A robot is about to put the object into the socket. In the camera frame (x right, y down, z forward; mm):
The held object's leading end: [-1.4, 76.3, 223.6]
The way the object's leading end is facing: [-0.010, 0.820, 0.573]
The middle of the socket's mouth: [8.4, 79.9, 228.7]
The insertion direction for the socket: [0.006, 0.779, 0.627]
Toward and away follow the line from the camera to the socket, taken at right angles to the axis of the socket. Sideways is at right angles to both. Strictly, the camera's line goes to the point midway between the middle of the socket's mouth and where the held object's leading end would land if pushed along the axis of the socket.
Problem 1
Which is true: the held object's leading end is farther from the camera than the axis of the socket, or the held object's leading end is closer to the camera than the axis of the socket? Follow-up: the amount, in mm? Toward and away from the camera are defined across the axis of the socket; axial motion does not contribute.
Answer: Closer, 2 mm
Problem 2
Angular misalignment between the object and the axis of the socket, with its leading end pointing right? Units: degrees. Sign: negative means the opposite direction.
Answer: -1
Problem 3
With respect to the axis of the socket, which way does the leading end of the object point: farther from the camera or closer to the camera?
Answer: Closer
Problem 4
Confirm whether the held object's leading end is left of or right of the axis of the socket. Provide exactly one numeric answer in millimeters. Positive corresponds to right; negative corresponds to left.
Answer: -10
